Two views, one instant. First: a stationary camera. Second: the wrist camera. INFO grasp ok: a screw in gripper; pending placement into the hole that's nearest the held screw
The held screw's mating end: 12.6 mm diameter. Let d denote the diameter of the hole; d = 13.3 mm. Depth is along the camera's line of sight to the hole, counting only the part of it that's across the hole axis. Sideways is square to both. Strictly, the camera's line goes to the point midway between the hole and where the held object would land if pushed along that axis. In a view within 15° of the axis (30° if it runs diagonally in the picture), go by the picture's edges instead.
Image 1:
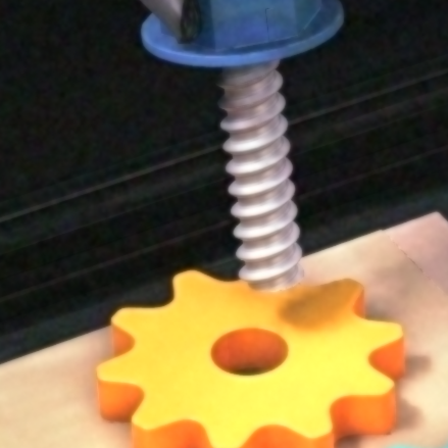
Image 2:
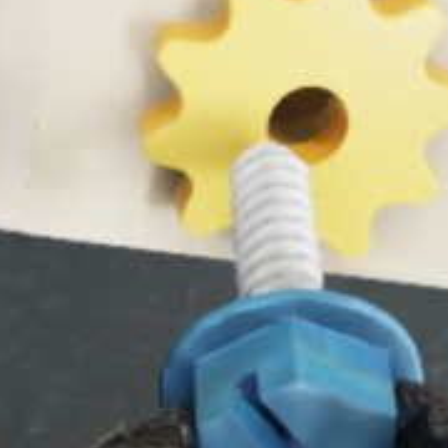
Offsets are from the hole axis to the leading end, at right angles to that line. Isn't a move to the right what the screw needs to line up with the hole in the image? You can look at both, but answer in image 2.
Yes

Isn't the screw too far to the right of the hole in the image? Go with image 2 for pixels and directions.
No

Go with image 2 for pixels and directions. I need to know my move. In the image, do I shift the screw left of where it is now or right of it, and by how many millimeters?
Right of it, 9 mm

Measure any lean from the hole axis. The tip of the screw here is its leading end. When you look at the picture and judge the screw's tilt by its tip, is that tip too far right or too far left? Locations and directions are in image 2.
The tip is too far right.

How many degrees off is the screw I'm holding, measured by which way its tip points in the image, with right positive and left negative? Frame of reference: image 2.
9.2°

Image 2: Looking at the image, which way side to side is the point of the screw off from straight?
Right

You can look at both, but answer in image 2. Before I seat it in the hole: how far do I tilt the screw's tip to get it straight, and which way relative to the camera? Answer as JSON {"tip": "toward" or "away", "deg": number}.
{"tip": "away", "deg": 8.8}

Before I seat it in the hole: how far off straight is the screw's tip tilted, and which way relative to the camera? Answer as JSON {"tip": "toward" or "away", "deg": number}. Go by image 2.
{"tip": "toward", "deg": 8.8}
